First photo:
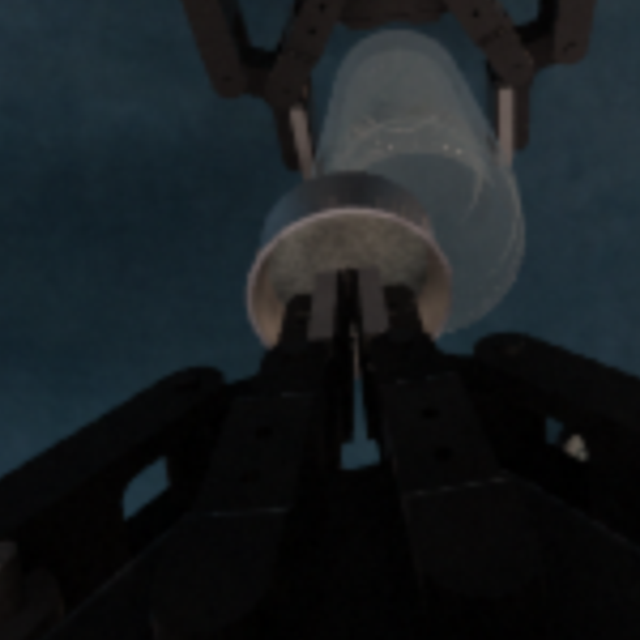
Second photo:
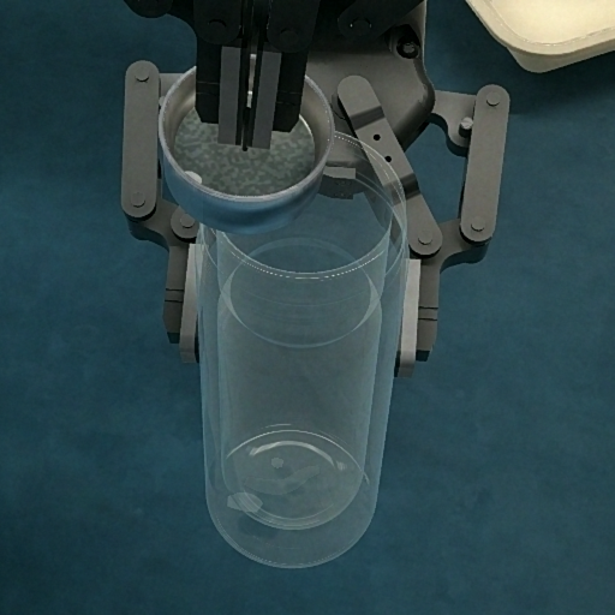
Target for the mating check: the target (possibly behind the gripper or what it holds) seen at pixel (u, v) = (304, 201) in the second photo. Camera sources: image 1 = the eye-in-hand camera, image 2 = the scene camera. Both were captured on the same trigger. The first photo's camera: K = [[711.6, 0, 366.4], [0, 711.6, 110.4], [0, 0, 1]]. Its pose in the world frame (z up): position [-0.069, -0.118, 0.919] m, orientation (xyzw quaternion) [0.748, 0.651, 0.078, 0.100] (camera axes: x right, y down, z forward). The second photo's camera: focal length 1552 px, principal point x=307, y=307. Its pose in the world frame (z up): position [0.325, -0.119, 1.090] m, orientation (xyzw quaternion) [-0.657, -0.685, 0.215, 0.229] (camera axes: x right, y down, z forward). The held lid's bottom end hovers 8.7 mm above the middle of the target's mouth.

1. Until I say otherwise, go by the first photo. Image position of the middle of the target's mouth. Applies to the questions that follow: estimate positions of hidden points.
x=416, y=243
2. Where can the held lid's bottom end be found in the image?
x=347, y=248
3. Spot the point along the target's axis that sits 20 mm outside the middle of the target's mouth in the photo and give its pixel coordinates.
x=421, y=277
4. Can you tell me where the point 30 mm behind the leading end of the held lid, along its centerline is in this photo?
x=352, y=321
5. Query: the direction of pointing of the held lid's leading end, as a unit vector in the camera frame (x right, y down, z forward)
[-0.06, -0.39, 0.92]
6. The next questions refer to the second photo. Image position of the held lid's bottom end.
x=243, y=166
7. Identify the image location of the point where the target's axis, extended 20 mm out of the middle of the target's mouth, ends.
x=306, y=156
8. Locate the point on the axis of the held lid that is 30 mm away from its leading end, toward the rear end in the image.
x=248, y=108
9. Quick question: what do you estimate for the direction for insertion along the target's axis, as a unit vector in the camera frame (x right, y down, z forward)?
[-0.03, 0.60, 0.80]
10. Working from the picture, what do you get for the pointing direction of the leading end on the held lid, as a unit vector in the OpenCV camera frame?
[-0.08, 0.46, 0.88]
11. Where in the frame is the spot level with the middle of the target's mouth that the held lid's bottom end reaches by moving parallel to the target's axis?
x=243, y=185
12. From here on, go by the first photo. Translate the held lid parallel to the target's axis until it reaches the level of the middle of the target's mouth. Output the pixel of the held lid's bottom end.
x=349, y=235
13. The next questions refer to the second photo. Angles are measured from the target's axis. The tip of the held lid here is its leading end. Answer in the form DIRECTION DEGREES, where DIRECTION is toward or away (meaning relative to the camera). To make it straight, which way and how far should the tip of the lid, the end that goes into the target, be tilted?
toward 9
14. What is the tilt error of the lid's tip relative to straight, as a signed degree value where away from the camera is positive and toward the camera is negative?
+9°
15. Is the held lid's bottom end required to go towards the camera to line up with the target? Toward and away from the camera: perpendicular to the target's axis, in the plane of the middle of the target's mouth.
Yes
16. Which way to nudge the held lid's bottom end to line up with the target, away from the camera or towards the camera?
Towards
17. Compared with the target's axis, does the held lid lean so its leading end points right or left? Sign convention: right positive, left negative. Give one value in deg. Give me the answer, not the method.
-3
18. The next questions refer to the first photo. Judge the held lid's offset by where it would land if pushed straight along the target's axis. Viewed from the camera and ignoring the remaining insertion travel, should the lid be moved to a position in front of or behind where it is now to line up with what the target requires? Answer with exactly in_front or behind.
behind
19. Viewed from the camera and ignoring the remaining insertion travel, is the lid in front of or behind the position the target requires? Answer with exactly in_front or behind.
in_front
